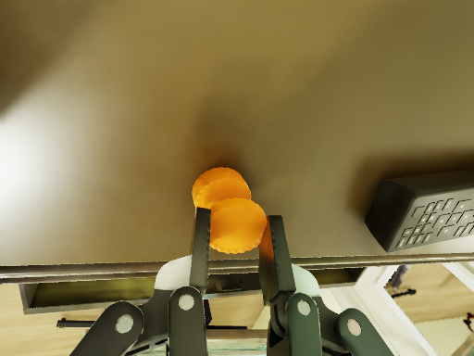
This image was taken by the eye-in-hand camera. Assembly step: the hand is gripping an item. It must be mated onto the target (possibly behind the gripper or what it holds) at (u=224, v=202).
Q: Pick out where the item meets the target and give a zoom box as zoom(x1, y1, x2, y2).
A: zoom(170, 140, 300, 270)
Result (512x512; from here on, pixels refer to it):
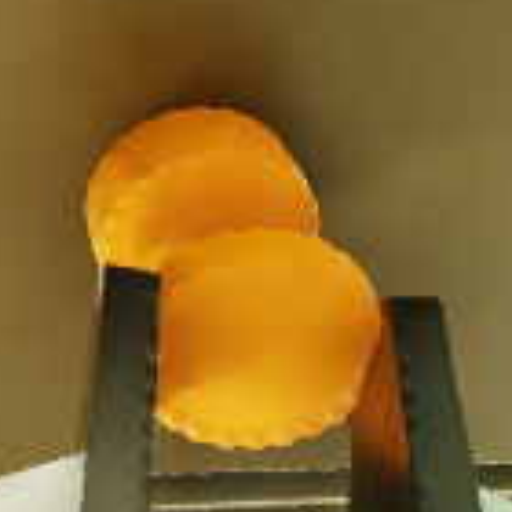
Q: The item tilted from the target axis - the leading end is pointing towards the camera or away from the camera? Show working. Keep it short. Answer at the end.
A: Leading end at [254, 325]
10 mm back along its center line: [260, 380]
If it were straight, that would be at [275, 379]
The difference has a component of 3.3 px towards the camera
At about 5.65 px/mm, that's 3.3 / 5.65 = 0.6 mm
Its tail end leans asin(0.6 / 10) = 3° that way, so its leading end points away from the camera
Answer: Away
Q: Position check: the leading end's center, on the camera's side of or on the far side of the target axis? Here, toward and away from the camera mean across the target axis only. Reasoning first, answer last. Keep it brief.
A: Leading end at [254, 325], target at [212, 246]
Gap along the axis ≈ 16.4 mm
Pushed straight on, it lands at [224, 248]
Its miss has a component of 5.8 px away from the camera
Scale that way ≈ 5.41 px/mm
Offset = 5.8 / 5.41 = 1.1 mm
Answer: Far side
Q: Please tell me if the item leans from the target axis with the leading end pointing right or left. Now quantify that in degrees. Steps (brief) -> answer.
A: Leading end at [254, 325]
10 mm back along its center line: [260, 380]
If it were straight, that would be at [275, 379]
The difference has a component of 13.9 px left
At about 8.25 px/mm, that's 13.9 / 8.25 = 1.7 mm
Its tail end leans asin(1.7 / 10) = 10° that way, so its leading end points right
Answer: Right, 10°
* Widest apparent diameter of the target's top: 227 px
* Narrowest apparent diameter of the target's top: 174 px
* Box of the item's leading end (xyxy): [129, 225, 375, 412]
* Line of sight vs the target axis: 40°
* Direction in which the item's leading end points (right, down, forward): [-0.09, -0.54, 0.84]
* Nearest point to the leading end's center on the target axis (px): [240, 323]
